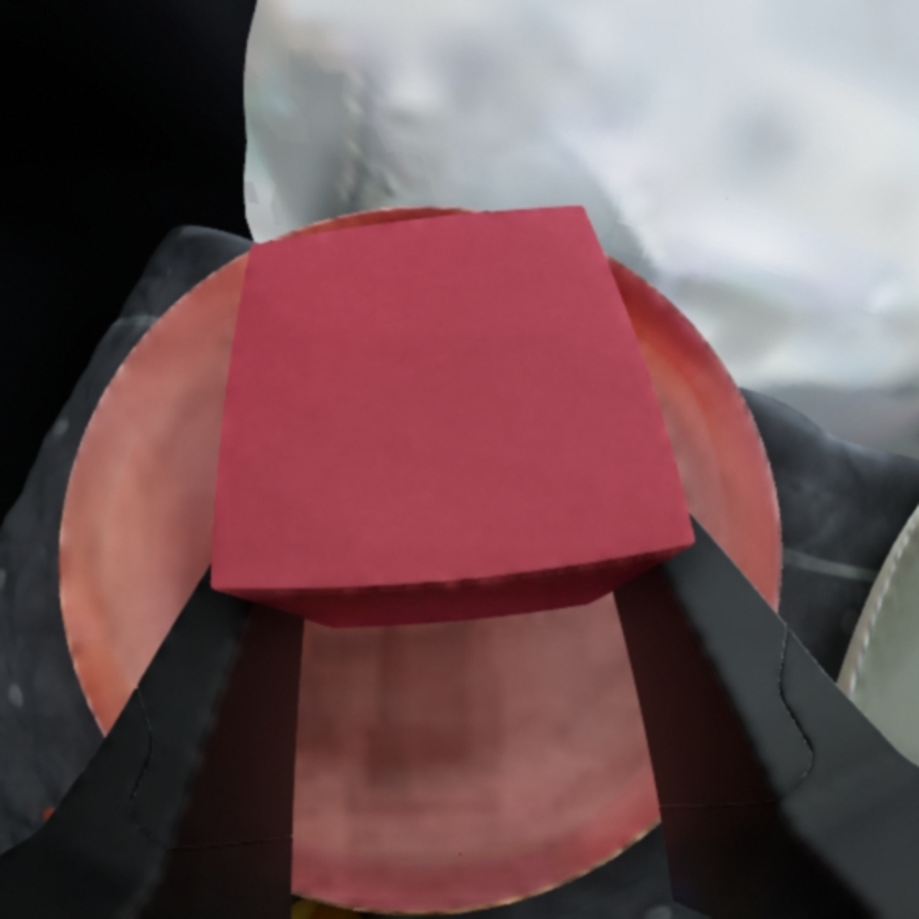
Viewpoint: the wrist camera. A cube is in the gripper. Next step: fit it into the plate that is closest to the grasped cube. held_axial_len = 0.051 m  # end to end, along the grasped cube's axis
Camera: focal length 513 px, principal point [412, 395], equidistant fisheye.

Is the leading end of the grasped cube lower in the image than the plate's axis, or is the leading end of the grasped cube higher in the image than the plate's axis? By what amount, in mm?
Higher, 1 mm
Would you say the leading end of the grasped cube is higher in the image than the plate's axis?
Yes
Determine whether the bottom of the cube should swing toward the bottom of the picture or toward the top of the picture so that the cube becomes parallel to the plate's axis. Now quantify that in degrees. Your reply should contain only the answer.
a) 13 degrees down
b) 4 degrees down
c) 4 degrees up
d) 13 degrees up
c
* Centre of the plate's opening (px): [387, 519]
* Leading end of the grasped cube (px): [449, 498]
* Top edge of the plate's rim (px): [394, 209]
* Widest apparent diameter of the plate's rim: 715 px
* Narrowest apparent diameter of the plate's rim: 695 px
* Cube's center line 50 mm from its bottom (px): [431, 365]
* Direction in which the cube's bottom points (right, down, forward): [0.11, 0.49, 0.87]
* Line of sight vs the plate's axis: 14 degrees
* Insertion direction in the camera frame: [0.11, 0.42, 0.90]
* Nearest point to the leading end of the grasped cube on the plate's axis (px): [376, 506]
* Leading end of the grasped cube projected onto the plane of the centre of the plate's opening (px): [451, 513]
